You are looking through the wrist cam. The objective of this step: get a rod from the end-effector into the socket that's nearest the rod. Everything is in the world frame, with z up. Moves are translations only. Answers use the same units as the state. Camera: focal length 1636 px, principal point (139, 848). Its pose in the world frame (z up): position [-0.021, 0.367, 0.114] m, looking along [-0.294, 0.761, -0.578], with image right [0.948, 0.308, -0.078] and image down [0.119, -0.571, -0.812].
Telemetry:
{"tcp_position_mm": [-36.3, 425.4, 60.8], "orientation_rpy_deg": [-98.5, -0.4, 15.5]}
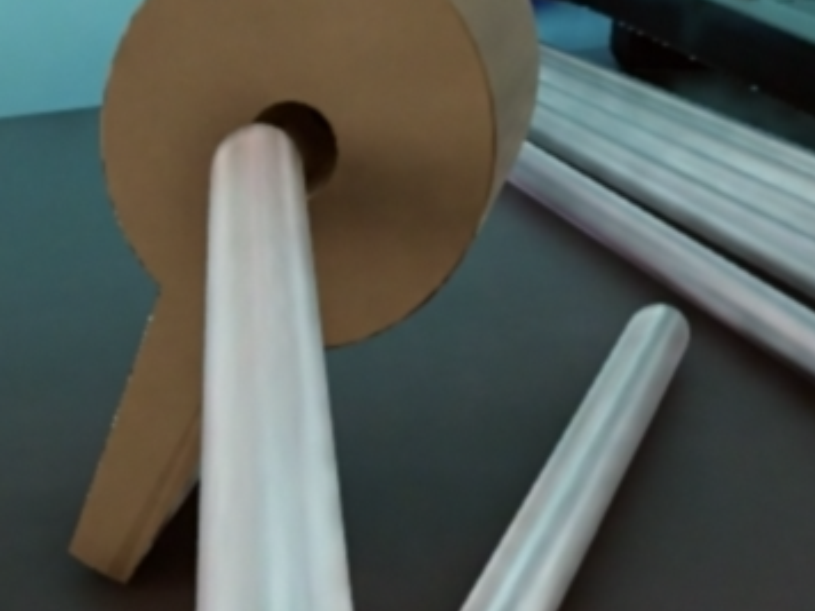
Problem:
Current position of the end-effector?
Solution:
[-36.3, 425.4, 60.8]

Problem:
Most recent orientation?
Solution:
[-98.5, -0.4, 15.5]

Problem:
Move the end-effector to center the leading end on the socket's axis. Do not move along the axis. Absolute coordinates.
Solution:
[-33.6, 425.4, 61.5]
